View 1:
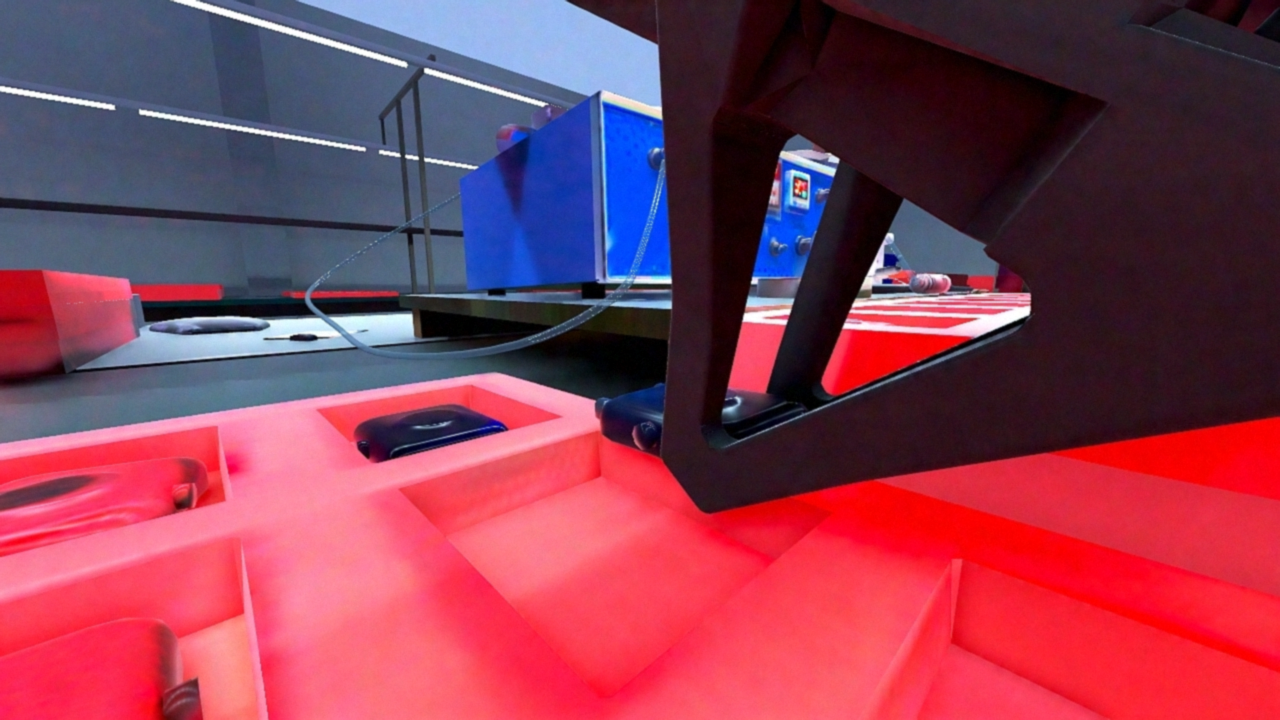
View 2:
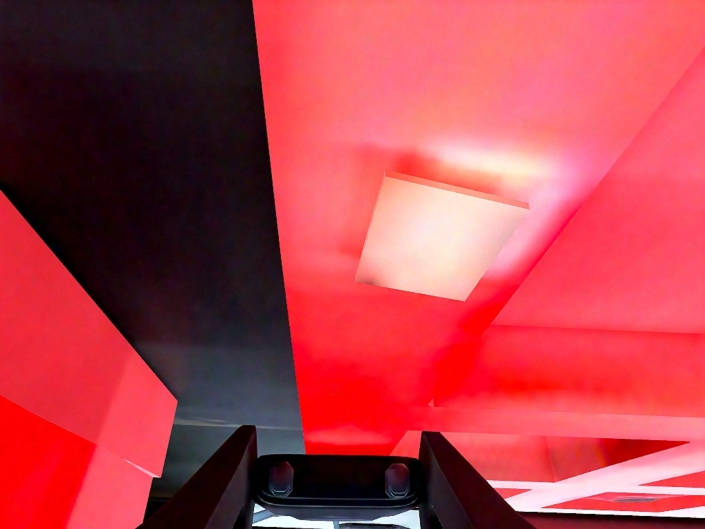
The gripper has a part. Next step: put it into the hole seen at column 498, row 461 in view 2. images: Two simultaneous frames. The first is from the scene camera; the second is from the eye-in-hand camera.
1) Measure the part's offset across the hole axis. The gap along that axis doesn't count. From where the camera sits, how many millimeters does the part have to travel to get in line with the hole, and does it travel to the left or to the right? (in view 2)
35.2 mm, to the right
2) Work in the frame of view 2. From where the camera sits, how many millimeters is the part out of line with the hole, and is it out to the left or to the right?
35.2 mm, to the left
